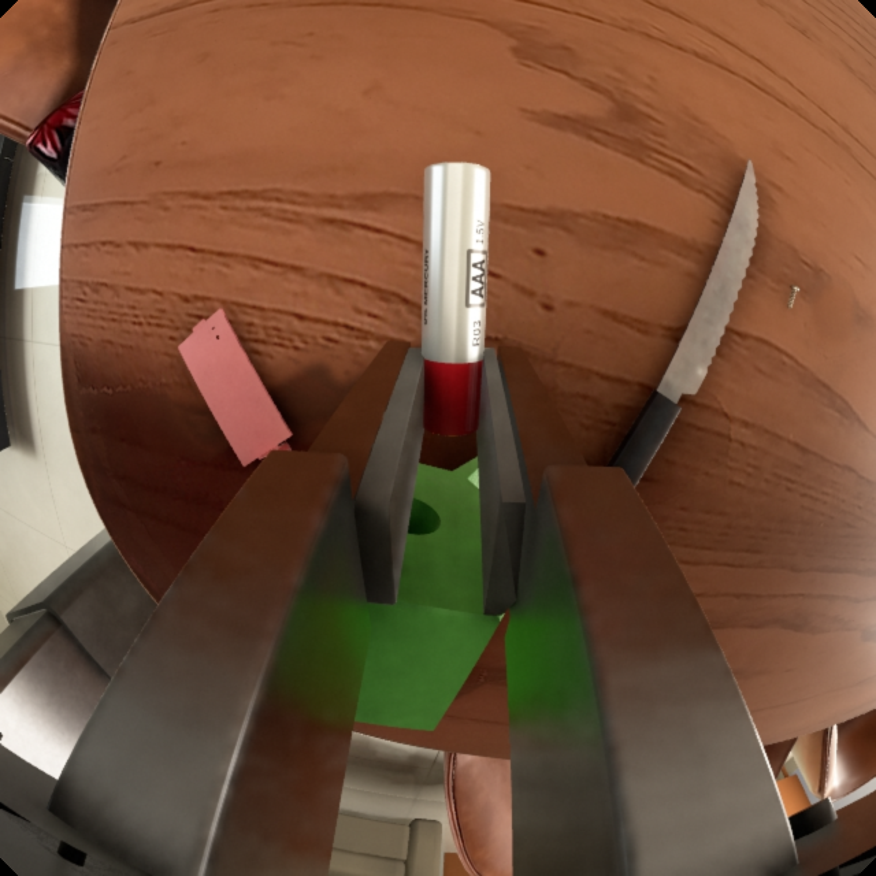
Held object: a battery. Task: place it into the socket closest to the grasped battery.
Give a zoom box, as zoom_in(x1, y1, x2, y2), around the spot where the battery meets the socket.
zoom_in(150, 80, 630, 560)
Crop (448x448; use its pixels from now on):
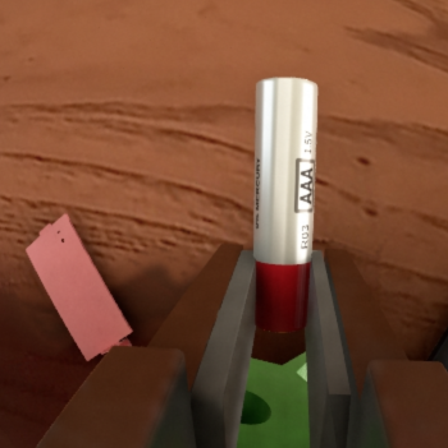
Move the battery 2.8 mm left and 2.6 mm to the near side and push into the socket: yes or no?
No. Swing the battery's tail end 15° right and 5° to the far side, pivoting on its leading end. Then make that move, and guide it straight in.
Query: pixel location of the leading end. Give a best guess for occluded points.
(280, 328)
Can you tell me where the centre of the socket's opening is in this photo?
(239, 404)
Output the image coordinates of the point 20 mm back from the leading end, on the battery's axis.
(283, 221)
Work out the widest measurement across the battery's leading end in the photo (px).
54
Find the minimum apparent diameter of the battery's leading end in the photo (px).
21
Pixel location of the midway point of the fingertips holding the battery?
(281, 285)
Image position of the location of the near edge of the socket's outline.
(233, 421)
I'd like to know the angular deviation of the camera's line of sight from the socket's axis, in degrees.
59
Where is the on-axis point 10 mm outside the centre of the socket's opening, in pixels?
(253, 360)
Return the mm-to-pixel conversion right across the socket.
5.0
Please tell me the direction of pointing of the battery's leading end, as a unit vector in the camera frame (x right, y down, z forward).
[-0.02, 0.92, 0.40]
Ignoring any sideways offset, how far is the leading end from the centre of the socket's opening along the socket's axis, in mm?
16.9 mm
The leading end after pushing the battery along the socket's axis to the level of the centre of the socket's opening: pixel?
(254, 402)
